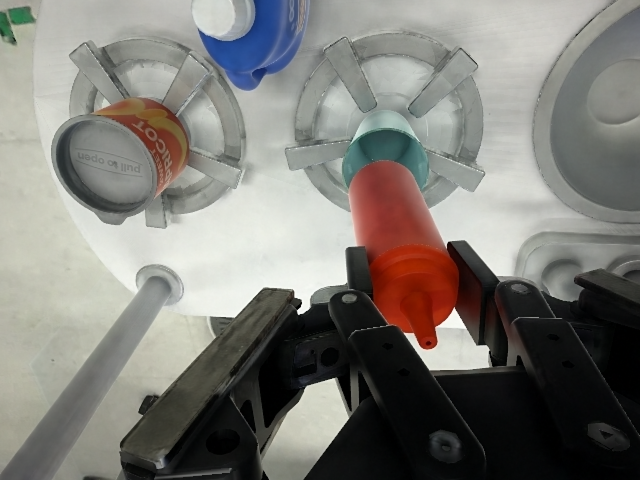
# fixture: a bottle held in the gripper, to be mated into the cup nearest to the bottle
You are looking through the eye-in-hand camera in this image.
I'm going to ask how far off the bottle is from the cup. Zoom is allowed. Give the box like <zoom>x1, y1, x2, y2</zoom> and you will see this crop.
<zoom>230, 50, 580, 400</zoom>
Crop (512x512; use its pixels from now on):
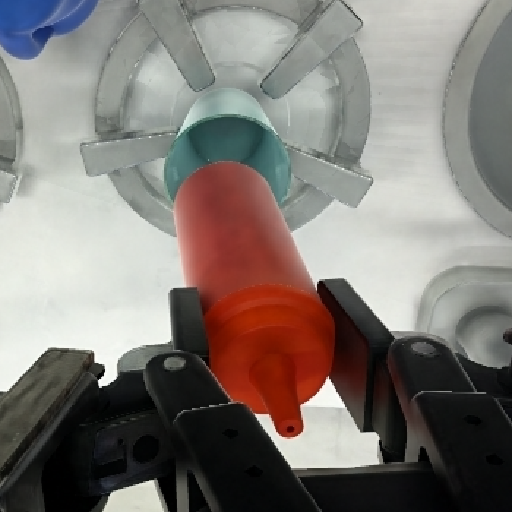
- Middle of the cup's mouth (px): (226, 176)
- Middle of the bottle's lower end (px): (222, 207)
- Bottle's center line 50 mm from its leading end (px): (244, 279)
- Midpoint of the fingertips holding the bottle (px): (255, 317)
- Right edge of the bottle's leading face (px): (272, 202)
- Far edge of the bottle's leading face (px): (224, 251)
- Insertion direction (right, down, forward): [0.11, -0.48, 0.87]
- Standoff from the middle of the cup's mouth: 0.0290 m
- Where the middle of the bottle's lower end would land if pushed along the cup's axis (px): (222, 178)
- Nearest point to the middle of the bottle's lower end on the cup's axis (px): (227, 205)
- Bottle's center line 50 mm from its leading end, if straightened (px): (224, 274)
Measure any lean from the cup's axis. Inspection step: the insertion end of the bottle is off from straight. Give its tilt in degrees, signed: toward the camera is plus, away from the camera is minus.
2°
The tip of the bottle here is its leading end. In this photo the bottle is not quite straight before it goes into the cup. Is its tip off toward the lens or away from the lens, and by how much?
Toward the lens, 2°
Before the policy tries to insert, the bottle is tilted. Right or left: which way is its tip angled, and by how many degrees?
Left, 6 degrees
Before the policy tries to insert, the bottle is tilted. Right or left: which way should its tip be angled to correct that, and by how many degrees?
Right, 6 degrees
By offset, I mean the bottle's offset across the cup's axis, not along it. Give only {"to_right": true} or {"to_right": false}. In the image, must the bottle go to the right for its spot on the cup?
{"to_right": true}
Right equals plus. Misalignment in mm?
-1.8 mm
